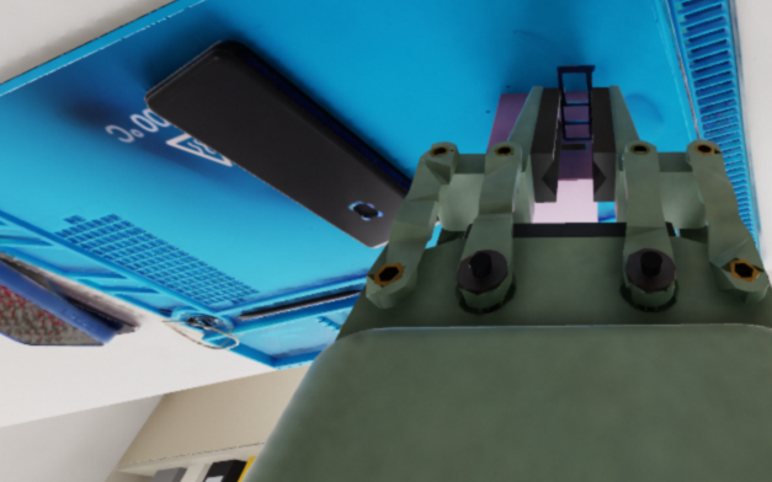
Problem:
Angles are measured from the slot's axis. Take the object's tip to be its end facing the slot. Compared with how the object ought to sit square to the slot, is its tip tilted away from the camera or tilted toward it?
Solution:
Toward it

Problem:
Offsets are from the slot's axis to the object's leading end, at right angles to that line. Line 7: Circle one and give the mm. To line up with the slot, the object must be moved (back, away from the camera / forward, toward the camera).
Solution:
Back, away from the camera, 2.4 mm

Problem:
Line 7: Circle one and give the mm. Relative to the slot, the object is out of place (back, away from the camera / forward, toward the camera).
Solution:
Forward, toward the camera, 2.4 mm

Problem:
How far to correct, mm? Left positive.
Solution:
5.0 mm

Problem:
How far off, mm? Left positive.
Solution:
-5.0 mm
